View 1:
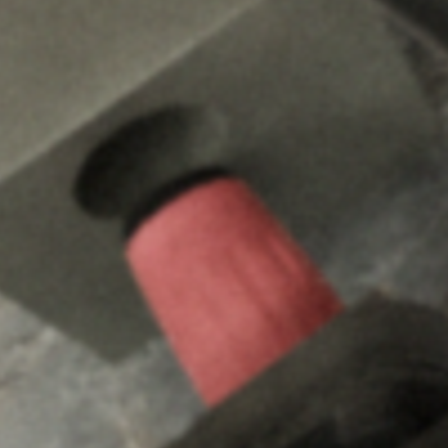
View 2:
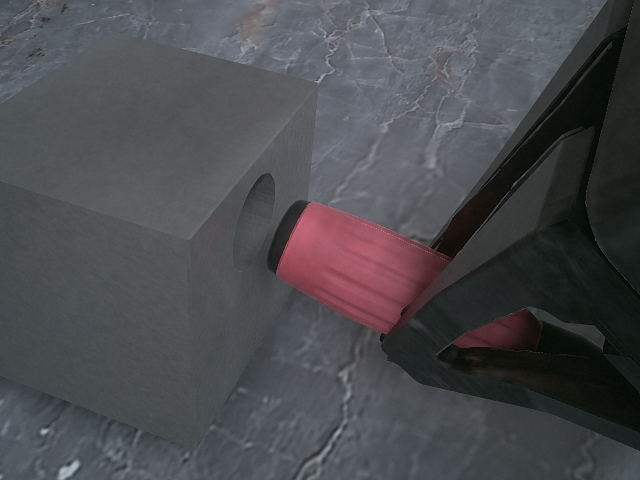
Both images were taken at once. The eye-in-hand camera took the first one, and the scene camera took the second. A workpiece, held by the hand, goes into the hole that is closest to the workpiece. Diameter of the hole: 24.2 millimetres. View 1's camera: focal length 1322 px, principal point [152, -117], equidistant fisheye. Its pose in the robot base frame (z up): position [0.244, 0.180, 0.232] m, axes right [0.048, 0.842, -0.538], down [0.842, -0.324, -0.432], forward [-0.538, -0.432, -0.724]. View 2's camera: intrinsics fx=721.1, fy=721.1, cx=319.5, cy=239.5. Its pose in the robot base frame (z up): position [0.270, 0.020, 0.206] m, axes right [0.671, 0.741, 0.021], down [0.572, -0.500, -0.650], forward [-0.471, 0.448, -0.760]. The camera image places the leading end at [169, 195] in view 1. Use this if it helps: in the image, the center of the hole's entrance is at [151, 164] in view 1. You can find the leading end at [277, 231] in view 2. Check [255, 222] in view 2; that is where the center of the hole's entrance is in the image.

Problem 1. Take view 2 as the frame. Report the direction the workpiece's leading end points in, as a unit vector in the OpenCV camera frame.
[-0.90, -0.42, 0.07]
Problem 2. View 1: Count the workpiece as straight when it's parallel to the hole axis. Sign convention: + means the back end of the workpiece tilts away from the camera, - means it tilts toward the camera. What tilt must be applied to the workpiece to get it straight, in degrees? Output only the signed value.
-11
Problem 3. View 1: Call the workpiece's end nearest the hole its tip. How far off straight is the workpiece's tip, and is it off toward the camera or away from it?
11°, toward the camera
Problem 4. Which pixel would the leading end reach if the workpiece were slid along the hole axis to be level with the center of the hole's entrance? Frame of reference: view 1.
[152, 165]
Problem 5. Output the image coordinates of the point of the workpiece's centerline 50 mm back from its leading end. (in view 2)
[474, 323]
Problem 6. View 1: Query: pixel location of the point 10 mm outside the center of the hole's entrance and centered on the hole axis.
[182, 216]
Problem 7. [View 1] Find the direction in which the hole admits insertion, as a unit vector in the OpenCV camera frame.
[-0.43, -0.60, 0.68]
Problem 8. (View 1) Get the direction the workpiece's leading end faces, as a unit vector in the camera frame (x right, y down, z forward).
[-0.51, -0.69, 0.51]
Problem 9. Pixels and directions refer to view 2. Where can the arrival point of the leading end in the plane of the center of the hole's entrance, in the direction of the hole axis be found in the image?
[254, 224]
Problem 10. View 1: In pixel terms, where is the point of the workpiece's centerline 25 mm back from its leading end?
[265, 339]
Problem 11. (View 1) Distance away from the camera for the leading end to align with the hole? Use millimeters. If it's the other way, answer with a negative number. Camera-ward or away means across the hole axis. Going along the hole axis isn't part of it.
-0.4
